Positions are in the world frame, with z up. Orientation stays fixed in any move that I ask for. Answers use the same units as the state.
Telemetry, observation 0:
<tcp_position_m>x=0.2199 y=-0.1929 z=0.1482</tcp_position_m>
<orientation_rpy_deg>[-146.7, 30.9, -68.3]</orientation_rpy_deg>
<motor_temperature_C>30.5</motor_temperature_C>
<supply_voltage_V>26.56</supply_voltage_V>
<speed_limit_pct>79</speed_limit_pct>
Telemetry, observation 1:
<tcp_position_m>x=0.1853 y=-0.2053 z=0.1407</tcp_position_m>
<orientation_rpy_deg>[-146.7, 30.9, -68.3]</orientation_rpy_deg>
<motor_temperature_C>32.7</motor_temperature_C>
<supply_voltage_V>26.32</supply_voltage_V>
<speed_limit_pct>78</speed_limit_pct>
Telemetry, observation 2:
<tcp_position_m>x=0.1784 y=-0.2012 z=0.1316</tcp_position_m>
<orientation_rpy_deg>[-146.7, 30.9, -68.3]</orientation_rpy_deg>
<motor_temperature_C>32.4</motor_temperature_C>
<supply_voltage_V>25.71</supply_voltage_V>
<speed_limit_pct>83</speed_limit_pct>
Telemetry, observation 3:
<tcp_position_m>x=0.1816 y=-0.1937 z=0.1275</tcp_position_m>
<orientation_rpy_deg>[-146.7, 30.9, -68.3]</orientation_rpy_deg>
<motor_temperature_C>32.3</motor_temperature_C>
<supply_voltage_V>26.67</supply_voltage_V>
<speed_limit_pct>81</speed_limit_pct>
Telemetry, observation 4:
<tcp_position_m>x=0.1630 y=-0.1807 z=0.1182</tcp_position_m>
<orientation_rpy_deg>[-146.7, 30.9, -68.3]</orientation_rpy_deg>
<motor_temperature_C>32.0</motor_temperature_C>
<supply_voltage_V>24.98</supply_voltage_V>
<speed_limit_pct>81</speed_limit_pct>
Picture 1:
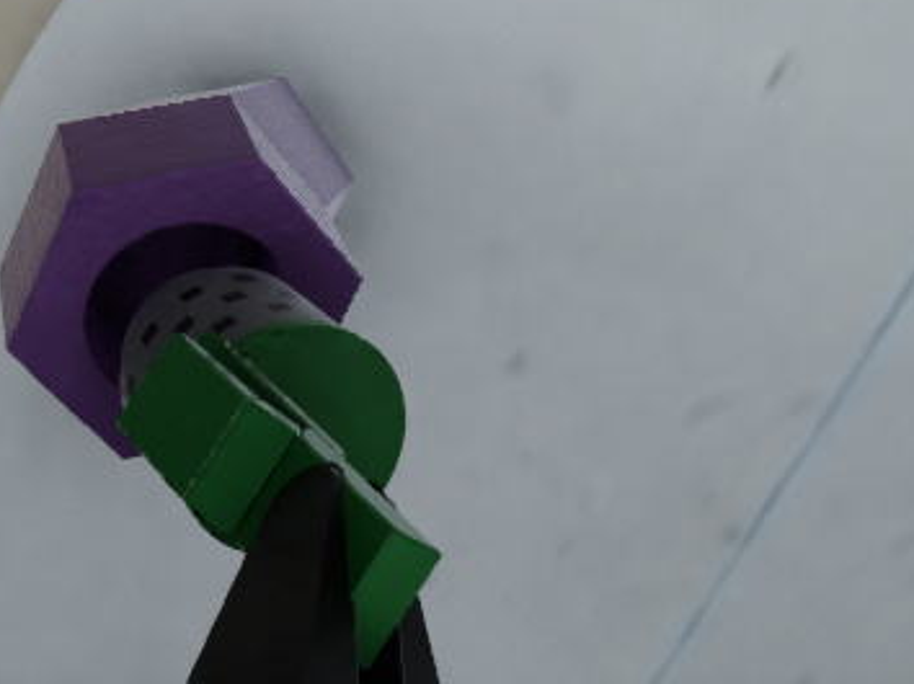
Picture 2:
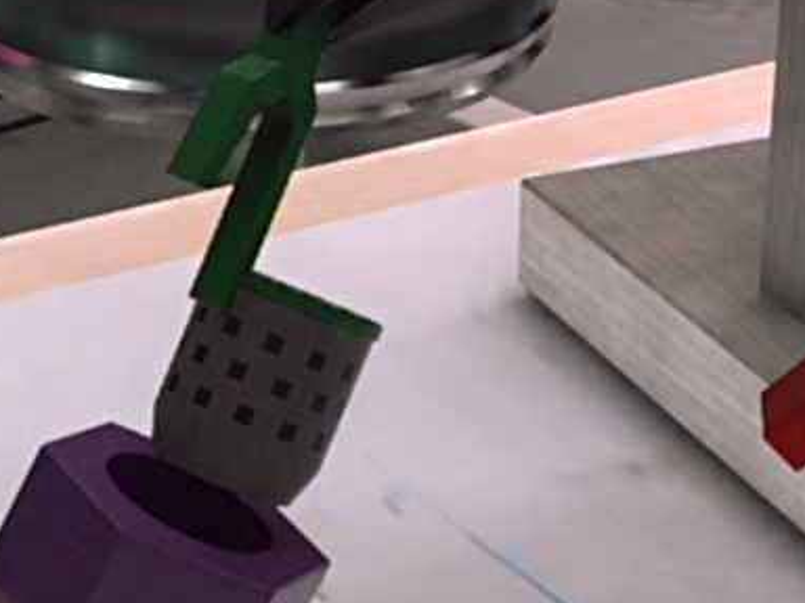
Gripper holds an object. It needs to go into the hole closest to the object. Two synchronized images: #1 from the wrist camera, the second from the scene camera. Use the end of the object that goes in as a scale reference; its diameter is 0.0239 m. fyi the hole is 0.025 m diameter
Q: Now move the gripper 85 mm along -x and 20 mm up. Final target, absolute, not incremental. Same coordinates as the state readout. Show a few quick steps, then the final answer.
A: Now at x=0.1630 y=-0.1807 z=0.1182
Move by x=-0.0850 y=0.0000 z=0.0200
x: 0.1630 - 0.0850 = 0.0780
y: -0.1807 + 0.0000 = -0.1807
z: 0.1182 + 0.0200 = 0.1382
Answer: x=0.0780 y=-0.1807 z=0.1382
